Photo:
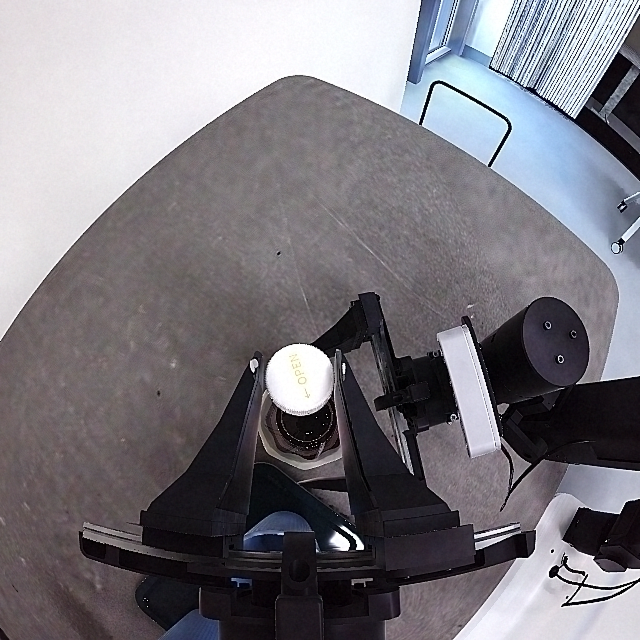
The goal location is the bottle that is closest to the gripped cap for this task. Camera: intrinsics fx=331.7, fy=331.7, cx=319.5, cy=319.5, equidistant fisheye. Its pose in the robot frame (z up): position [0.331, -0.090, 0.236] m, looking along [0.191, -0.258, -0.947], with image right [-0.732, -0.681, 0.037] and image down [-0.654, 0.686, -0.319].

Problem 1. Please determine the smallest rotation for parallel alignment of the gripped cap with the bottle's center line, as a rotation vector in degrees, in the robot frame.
[-3, -3, 0]
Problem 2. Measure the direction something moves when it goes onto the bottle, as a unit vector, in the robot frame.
[0.00, 0.00, -1.00]
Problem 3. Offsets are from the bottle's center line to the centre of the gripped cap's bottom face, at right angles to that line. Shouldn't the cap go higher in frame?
No
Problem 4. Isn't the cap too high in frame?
Yes
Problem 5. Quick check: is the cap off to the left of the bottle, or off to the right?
It's off to the left.
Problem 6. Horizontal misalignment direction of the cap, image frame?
left
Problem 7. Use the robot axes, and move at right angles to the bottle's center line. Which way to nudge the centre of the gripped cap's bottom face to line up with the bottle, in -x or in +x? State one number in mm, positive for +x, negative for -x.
-12.4
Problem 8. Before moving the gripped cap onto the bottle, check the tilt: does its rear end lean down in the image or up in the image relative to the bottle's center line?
up
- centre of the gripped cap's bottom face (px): (300, 383)
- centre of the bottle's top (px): (306, 415)
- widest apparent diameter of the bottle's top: 53 px
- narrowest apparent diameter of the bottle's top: 52 px
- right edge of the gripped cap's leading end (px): (332, 384)
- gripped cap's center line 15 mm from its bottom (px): (299, 376)
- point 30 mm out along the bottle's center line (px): (306, 413)
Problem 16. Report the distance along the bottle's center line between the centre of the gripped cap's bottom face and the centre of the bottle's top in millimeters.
Can't tell exactly when looking along the axis: about 0 to 15 mm. A side view would settle it.
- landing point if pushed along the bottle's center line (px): (300, 384)
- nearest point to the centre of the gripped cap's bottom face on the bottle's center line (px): (306, 415)
